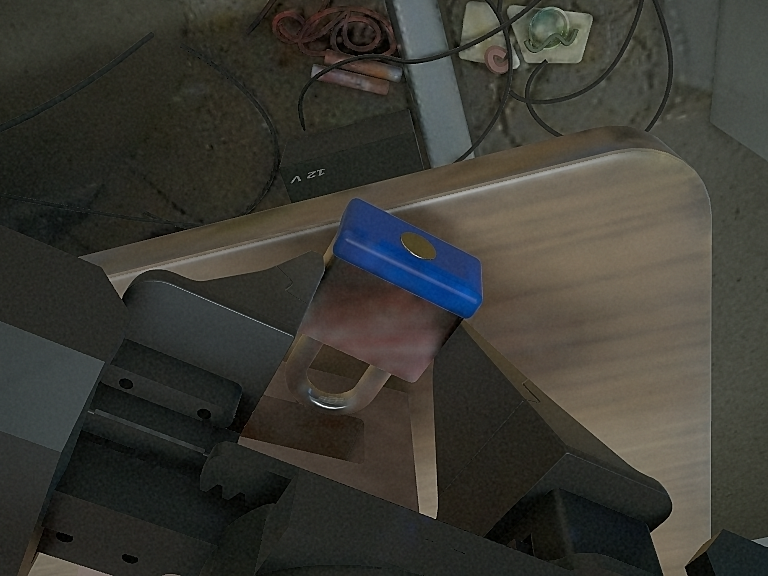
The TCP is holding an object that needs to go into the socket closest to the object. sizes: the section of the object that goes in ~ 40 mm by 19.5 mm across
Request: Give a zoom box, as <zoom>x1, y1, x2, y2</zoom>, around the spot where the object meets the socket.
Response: <zoom>140, 60, 550, 470</zoom>
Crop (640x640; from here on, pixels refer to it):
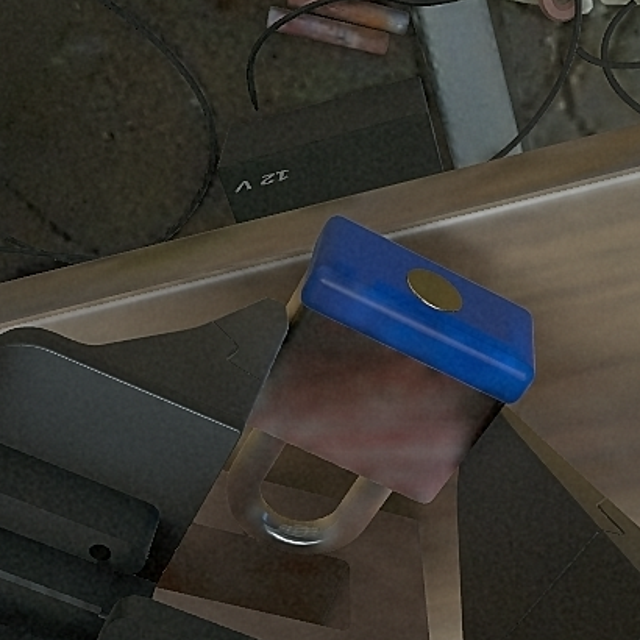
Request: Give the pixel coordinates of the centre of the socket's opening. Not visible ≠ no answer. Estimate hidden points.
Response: (254, 572)
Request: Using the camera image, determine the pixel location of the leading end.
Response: (269, 541)
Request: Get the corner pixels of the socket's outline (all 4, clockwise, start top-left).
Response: (162, 515), (349, 561), (350, 632), (146, 585)
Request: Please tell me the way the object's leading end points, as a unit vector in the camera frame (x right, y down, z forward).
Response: [-0.46, 0.71, 0.54]
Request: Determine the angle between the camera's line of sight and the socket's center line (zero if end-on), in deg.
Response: 49
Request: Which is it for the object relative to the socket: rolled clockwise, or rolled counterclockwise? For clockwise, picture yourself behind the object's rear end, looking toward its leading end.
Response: clockwise
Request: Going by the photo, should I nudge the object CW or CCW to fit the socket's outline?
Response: Nudge it 5° CCW.
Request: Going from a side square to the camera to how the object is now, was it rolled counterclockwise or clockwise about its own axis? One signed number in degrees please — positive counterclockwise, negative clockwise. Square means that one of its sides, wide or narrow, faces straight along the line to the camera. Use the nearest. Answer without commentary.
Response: +14
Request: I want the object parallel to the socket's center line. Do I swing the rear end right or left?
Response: left
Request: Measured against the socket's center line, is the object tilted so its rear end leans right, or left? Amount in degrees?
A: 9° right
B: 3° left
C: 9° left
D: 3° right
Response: A
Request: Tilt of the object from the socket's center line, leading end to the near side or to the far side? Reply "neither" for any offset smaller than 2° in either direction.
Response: far side
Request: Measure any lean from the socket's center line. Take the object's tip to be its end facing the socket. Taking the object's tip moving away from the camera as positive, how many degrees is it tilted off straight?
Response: 5°
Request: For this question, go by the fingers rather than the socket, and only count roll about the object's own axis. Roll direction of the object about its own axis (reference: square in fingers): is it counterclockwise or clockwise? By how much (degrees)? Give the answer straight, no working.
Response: 2° clockwise
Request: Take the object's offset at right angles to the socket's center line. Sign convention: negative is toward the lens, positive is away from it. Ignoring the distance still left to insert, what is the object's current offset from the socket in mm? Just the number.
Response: 4.9
